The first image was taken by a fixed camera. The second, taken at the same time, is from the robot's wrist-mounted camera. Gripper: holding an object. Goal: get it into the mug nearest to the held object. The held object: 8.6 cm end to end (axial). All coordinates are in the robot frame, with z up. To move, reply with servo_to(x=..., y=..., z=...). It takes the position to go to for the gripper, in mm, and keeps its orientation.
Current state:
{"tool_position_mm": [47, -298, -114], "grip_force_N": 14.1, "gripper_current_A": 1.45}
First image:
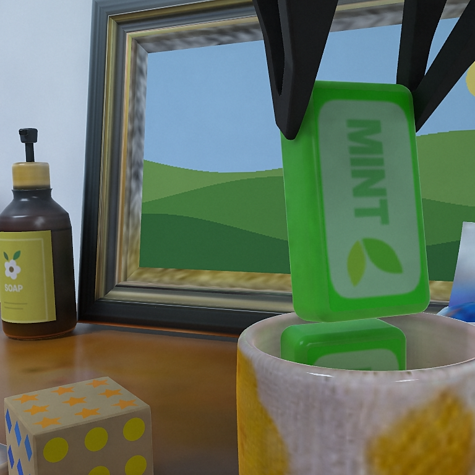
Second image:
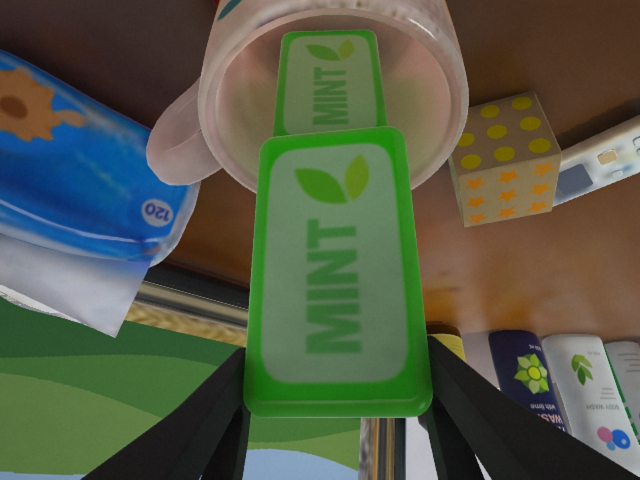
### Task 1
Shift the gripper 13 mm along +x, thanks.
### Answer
servo_to(x=60, y=-298, z=-114)
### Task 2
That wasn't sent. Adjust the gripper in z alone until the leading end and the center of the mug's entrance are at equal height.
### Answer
servo_to(x=47, y=-298, z=-120)
